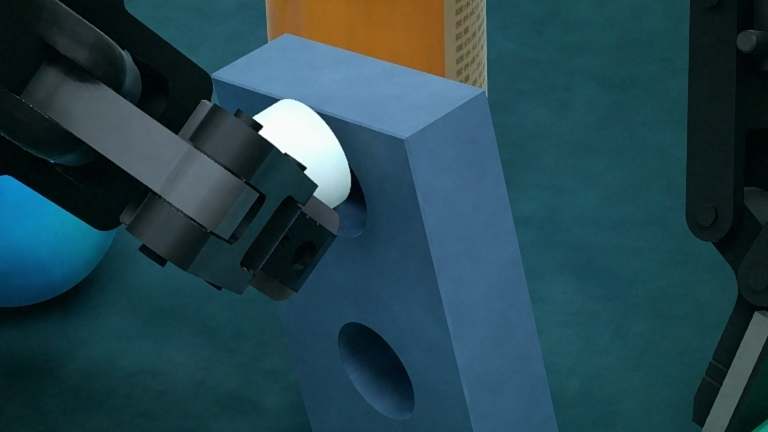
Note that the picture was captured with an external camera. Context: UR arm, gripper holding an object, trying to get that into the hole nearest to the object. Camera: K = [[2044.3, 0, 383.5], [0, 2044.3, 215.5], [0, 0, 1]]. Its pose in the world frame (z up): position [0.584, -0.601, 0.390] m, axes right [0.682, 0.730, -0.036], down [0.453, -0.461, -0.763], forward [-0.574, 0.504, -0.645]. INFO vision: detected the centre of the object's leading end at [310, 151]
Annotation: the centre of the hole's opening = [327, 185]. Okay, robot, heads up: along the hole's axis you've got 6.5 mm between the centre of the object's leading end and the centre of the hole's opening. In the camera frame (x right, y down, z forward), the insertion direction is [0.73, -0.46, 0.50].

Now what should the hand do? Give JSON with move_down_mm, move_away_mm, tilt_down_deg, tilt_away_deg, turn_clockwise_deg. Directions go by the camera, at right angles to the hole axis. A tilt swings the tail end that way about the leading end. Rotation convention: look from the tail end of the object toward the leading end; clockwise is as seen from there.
{"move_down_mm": 8.0, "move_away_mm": 13.1, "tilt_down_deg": -1, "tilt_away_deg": -1, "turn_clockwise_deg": 0}

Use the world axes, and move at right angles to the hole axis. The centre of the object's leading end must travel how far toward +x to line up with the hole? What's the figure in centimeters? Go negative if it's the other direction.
-0.34

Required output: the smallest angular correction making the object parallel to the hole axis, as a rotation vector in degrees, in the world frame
[-2, 0, -1]

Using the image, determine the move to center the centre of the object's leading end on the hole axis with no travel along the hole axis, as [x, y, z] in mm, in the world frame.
[-3.4, 0.0, -15.0]

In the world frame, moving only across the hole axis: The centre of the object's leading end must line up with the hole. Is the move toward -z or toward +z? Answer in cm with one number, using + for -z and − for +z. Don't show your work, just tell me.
1.50

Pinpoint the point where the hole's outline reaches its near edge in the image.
[352, 170]

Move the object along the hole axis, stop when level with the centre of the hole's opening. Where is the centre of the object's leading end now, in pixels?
[333, 137]

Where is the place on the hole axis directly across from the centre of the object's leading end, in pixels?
[304, 198]
